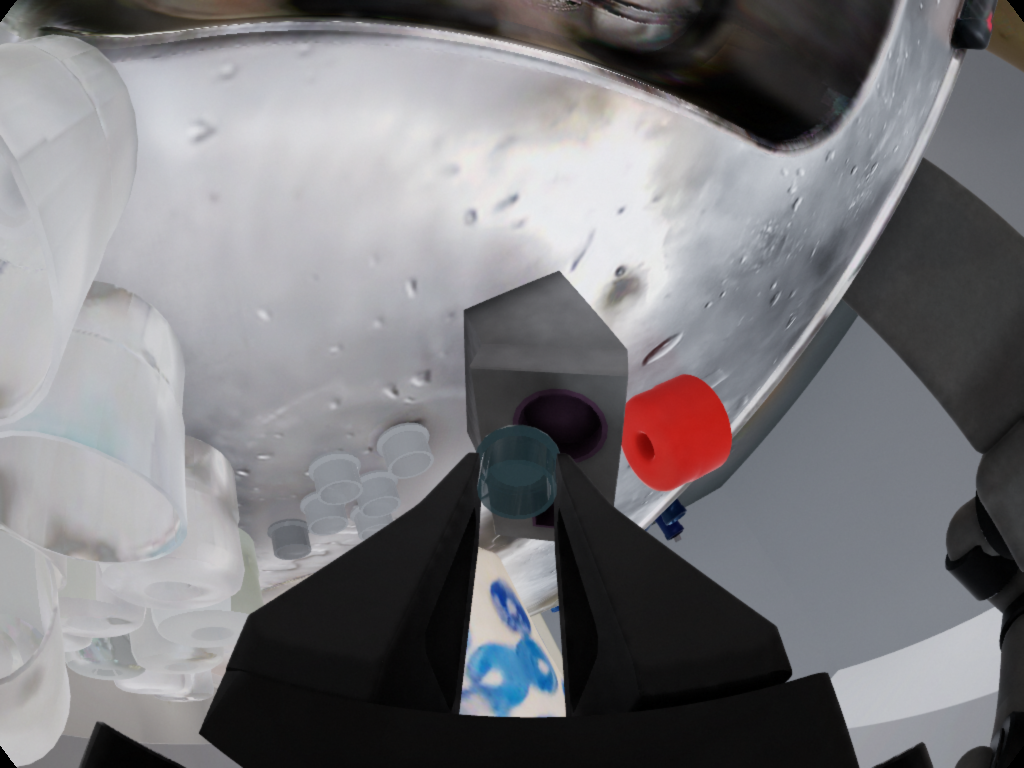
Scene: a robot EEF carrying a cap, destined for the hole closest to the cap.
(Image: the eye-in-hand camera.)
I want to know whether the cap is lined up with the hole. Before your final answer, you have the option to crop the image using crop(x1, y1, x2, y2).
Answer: crop(400, 310, 680, 590)
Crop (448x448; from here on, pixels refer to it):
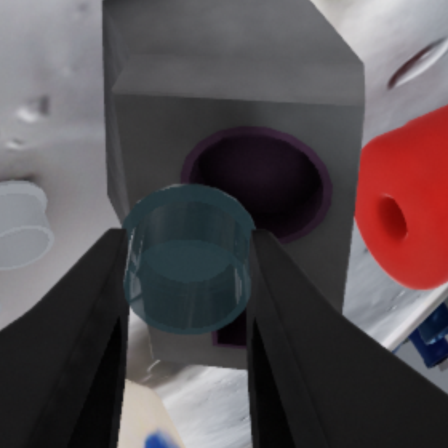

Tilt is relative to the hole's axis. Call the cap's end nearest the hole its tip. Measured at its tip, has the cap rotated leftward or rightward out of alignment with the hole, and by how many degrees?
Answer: Leftward, 9°

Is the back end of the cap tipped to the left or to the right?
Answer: right

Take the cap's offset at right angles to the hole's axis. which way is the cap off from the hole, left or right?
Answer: left

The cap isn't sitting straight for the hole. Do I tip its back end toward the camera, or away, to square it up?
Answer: Away

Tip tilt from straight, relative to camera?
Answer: 9° away from the camera.

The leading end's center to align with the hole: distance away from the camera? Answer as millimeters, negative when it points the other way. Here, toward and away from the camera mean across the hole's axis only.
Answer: -3.1

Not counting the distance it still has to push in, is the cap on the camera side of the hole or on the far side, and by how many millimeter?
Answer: On the far side, 3.1 mm.

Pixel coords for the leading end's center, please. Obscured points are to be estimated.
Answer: (188, 239)

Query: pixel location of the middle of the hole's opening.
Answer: (255, 190)

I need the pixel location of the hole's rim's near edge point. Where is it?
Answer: (270, 136)

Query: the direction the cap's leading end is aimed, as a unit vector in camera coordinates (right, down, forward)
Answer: [0.03, -0.45, 0.89]

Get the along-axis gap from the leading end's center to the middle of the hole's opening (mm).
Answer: 12.8

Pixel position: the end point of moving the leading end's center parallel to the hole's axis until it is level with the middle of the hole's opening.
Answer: (203, 191)

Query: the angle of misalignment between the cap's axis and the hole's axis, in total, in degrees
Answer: 12
